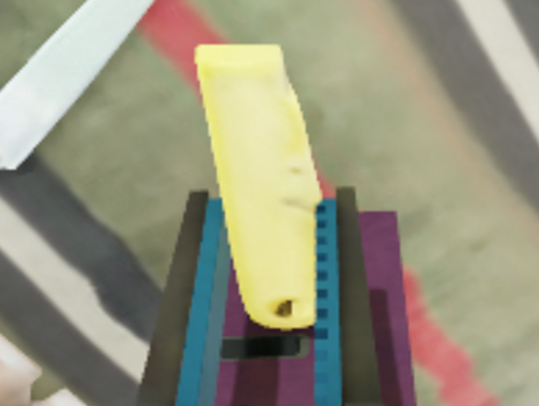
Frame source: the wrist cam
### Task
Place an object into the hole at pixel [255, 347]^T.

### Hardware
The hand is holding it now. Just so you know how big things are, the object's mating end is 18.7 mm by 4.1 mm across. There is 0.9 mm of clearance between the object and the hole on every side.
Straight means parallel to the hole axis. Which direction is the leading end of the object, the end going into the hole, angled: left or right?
right

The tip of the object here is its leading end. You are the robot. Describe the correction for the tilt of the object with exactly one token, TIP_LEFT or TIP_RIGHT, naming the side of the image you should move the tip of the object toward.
TIP_LEFT

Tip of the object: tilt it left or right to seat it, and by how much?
Left by 2°

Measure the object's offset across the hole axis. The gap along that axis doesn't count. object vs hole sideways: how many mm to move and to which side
9 mm, left

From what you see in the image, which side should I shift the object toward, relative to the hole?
The left

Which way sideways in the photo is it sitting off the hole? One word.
right

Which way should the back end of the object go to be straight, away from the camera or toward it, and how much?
Away from the camera, 20 degrees.

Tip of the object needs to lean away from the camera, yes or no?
No
